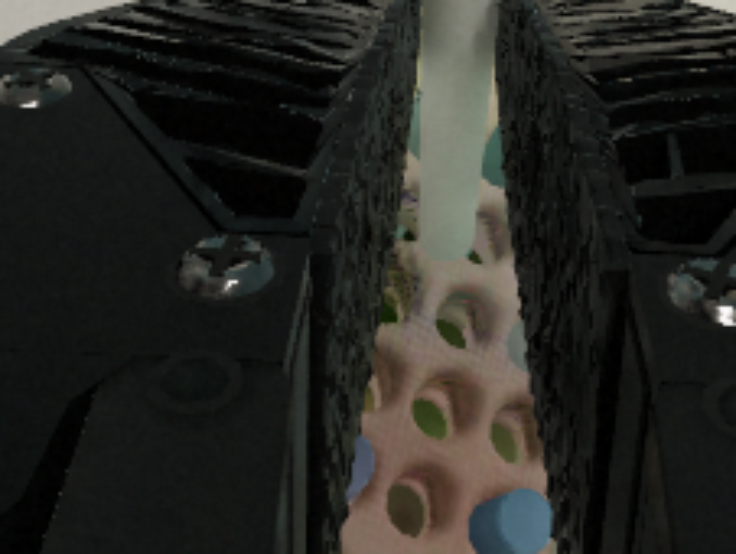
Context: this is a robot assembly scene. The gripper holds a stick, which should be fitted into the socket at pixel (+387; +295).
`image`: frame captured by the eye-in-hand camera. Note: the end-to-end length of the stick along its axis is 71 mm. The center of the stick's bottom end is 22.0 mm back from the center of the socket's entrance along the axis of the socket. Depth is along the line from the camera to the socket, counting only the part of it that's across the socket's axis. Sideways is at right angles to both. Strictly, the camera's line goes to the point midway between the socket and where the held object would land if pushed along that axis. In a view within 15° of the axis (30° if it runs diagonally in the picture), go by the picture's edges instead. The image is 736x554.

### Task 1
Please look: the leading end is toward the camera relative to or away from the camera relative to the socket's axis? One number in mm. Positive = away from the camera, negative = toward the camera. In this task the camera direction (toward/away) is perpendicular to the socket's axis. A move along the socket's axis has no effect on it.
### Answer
5.3
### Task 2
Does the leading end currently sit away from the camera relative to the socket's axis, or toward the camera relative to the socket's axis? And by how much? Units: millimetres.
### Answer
5.3 mm away
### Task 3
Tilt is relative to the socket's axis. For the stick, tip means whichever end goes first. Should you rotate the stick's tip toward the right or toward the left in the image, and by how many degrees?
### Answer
Toward the left, 12.1°
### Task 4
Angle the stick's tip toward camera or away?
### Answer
away
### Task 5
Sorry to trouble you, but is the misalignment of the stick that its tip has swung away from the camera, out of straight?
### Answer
No
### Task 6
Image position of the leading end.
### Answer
(446, 237)
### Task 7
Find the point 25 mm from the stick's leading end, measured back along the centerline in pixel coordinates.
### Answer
(451, 146)
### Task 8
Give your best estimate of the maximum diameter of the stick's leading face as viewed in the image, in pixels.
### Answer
55
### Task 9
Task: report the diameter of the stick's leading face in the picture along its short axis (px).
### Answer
51
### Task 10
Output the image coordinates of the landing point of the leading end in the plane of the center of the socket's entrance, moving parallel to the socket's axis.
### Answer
(421, 277)
